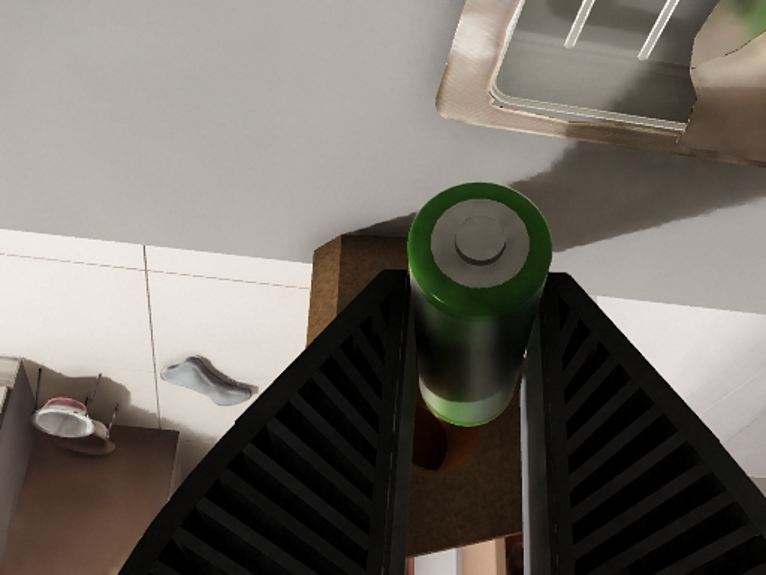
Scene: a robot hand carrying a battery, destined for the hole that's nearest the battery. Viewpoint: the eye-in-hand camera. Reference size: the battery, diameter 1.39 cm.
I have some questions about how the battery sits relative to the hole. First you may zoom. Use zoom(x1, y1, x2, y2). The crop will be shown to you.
zoom(290, 160, 670, 540)
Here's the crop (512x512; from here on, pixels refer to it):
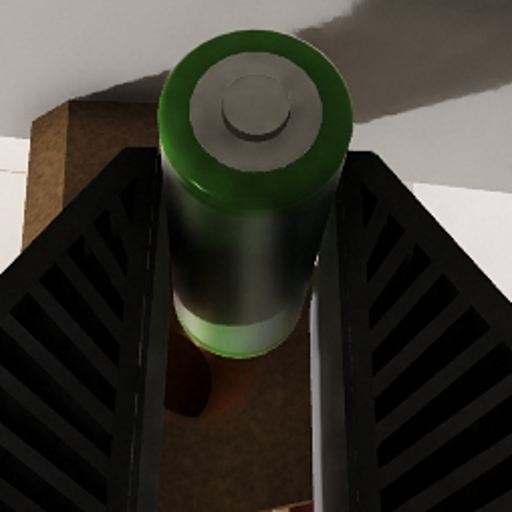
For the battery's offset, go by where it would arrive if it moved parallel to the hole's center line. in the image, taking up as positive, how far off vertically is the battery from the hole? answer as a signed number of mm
+3.6 mm
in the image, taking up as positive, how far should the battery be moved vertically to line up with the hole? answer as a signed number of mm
-3.6 mm
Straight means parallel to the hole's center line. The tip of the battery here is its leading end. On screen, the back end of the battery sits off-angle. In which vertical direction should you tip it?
Down
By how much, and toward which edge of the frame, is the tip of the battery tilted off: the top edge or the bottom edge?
6° toward the bottom edge
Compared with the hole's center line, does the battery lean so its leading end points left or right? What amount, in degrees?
Right, 10°
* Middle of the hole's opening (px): [196, 357]
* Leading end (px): [237, 296]
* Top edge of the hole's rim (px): [195, 297]
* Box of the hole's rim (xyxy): [137, 298, 254, 417]
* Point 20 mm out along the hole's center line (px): [226, 335]
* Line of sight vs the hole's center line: 12°
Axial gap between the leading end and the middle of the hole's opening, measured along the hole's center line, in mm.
Unclear when looking along the axis: about 13 to 30 mm. A look from the side would help.
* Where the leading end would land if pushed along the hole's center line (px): [199, 328]
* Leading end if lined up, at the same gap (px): [234, 330]
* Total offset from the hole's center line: 3.7 mm
